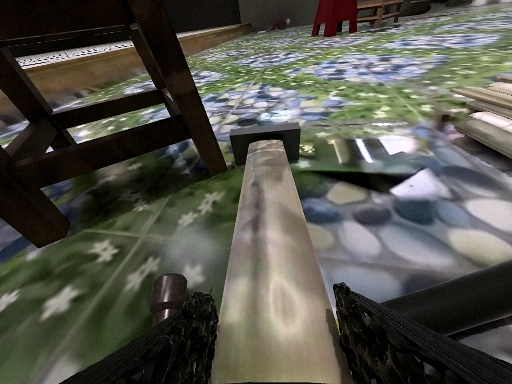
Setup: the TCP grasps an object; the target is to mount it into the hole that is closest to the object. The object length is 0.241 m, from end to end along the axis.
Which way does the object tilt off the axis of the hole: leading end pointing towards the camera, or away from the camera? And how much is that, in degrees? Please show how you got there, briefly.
Leading end at [265, 143]
50 mm back along its center line: [266, 156]
If it were straight, that would be at [267, 163]
The difference has a component of 6.9 px towards the camera
At about 0.72 px/mm, that's 6.9 / 0.72 = 9.6 mm
Its rear end leans asin(9.6 / 50) = 11° that way, so its leading end points away from the camera
Answer: Away, 11°

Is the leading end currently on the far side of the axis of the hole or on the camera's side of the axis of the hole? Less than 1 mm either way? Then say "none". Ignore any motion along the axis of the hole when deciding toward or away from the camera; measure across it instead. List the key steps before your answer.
Leading end at [265, 143], hole at [268, 137]
Gap along the axis ≈ 32.3 mm
Pushed straight in, it lands at [264, 132]
Its miss has a component of 4.6 px towards the camera
Scale that way ≈ 0.61 px/mm
Offset = 4.6 / 0.61 = 7.5 mm
Answer: Camera's side

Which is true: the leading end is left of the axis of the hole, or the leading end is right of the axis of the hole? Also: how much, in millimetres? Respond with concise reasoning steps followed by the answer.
Leading end at [265, 143], hole at [268, 137]
Gap along the axis ≈ 32.3 mm
Pushed straight in, it lands at [264, 132]
Its miss has a component of 3.4 px left
Scale that way ≈ 0.65 px/mm
Offset = 3.4 / 0.65 = 5.2 mm
Answer: Left, 5.2 mm

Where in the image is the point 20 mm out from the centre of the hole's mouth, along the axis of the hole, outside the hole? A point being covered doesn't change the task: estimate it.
[269, 143]

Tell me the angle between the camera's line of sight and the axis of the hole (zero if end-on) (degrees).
27°

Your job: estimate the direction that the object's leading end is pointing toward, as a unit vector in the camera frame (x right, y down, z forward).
[0.03, -0.53, 0.85]

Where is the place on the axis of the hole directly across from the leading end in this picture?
[269, 147]
